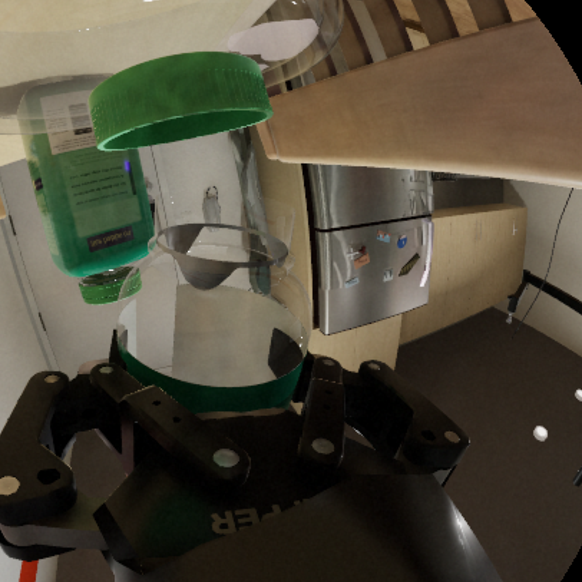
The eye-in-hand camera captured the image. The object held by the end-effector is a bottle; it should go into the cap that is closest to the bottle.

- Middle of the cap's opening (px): [184, 129]
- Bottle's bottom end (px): [225, 200]
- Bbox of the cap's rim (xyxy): [102, 109, 267, 147]
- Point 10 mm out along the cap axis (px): [190, 157]
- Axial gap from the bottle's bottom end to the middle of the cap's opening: 27.1 mm
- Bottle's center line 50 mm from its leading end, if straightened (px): [242, 326]
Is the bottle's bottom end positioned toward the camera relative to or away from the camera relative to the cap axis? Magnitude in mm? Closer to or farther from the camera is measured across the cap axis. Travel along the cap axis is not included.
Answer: Hard to tell from this view: probably between 4.0 mm toward and 11.0 mm away. I'd look again from closer, or from another side.
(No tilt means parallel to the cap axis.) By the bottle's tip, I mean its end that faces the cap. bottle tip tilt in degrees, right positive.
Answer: 13
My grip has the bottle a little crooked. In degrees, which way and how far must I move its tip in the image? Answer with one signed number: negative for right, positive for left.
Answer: 13°
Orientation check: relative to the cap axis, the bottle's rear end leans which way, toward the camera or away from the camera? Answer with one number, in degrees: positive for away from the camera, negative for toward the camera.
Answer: 5
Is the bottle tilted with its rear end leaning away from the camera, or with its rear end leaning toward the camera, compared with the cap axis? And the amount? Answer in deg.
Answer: Away, 5°
